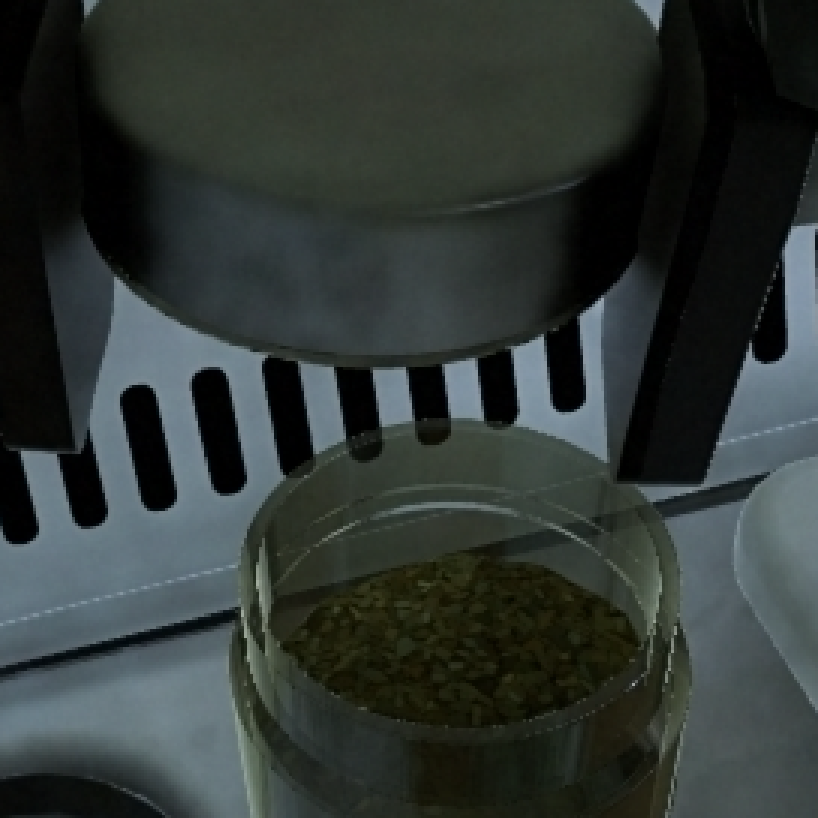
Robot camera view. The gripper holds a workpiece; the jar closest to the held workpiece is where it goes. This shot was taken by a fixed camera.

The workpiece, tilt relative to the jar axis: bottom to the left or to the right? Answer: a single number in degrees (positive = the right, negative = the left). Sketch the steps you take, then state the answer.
Bottom at (357, 190)
10 mm back along its center line: (366, 81)
If it were straight, that would be at (353, 82)
The difference has a component of 12.7 px to the right
At about 12.98 px/mm, that's 12.7 / 12.98 = 1.0 mm
Its back end leans asin(1.0 / 10) = 6° that way, so its bottom points to the left
Answer: -6

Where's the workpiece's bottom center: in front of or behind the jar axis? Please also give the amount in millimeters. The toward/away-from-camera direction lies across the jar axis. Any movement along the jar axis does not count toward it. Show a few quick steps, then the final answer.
Bottom at (357, 190), jar at (454, 564)
Gap along the axis ≈ 34.3 mm
Pushed straight on, it lands at (369, 483)
Its miss has a component of 82.3 px away from the viewer
Scale that way ≈ 7.63 px/mm
Offset = 82.3 / 7.63 = 10.8 mm
Answer: 10.8 mm behind

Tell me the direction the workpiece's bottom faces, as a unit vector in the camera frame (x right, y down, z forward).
[0.03, 0.69, 0.73]

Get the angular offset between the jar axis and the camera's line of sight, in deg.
42

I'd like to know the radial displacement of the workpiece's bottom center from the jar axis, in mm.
13.4
